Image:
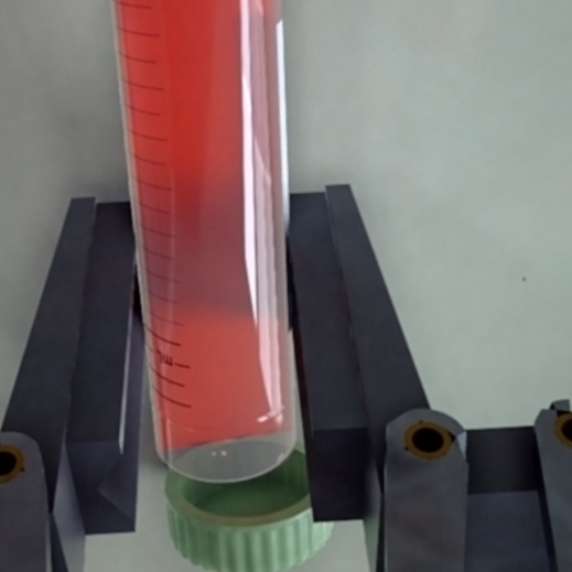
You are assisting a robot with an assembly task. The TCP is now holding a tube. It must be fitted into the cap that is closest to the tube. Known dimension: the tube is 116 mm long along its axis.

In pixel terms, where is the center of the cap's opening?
[247, 477]
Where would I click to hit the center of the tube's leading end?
[226, 438]
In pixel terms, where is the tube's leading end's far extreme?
[223, 397]
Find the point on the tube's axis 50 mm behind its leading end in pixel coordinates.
[210, 206]
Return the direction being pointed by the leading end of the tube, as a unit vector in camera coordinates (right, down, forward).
[0.04, 0.91, 0.41]
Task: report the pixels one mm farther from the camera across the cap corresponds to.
2.7
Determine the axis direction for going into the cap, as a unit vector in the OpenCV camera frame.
[0.06, 0.96, 0.29]
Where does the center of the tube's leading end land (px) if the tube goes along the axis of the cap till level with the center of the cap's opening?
[230, 491]
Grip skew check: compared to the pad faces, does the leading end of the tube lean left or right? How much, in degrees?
0.0 degrees
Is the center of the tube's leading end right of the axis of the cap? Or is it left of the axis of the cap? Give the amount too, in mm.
Left, 3.7 mm
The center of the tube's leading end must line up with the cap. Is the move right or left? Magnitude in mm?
Right, 3.7 mm
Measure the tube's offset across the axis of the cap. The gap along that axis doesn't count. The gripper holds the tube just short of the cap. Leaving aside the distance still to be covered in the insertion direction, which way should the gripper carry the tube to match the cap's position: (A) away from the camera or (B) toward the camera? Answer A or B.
A
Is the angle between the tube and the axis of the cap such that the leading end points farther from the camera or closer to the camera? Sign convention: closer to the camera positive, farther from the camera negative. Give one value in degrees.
-7.4
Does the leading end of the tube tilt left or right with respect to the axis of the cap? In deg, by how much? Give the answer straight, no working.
Left, 0.7 degrees
